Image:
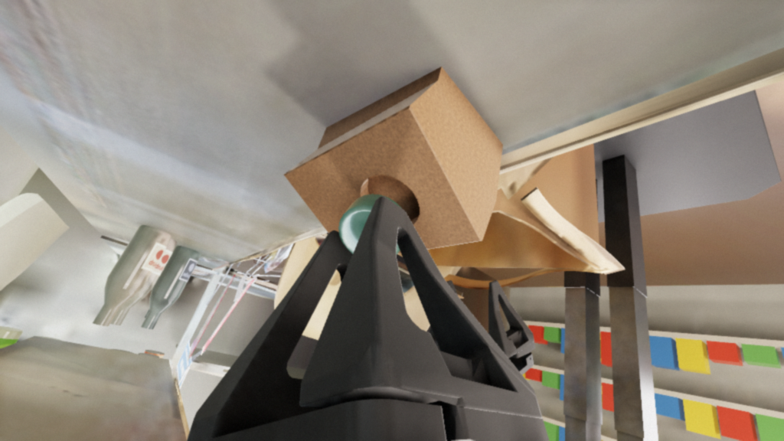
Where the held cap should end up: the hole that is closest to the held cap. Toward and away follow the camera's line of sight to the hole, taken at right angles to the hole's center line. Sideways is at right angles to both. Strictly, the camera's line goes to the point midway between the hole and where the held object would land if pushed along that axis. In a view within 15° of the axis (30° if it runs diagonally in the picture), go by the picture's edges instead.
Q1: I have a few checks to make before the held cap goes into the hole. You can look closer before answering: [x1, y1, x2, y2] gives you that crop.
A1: [320, 130, 430, 240]
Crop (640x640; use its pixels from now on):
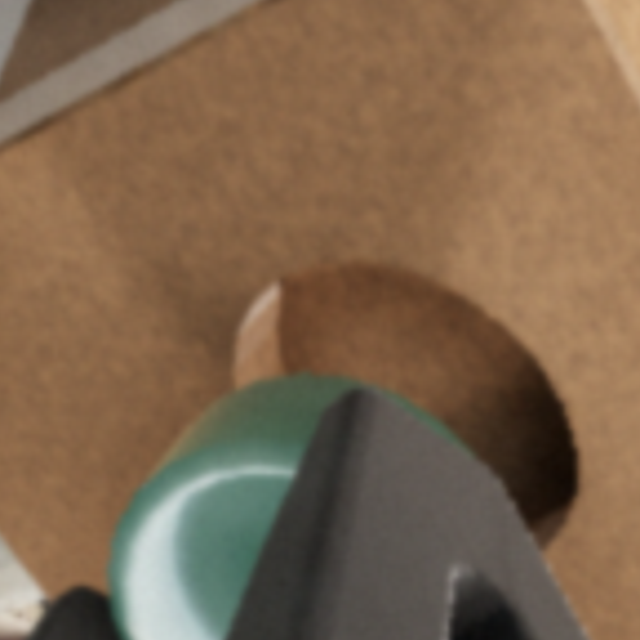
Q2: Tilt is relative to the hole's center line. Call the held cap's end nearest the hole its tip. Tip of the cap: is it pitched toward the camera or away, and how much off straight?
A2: Away, 15°
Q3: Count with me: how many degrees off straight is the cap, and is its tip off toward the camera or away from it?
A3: 15 degrees, away from the camera.
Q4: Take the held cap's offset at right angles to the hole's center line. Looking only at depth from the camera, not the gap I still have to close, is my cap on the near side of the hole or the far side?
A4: It's on the far side.
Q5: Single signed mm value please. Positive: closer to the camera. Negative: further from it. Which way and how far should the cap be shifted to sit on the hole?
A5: 5.1
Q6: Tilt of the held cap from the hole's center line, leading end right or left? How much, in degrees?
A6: 4° left
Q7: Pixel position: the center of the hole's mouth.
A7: (400,429)
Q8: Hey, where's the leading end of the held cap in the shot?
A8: (332,540)
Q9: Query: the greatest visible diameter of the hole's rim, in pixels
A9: 382
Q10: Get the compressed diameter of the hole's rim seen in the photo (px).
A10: 270
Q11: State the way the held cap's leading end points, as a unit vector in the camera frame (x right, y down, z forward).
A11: [0.24, -0.48, 0.84]
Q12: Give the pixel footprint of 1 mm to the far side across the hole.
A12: 9.1
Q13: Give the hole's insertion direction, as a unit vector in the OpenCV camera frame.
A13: [0.42, -0.60, 0.68]
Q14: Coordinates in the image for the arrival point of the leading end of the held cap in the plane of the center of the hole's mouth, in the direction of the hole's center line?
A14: (383,473)
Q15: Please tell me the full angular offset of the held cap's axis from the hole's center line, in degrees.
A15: 16
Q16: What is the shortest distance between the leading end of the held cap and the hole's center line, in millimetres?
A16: 5.2
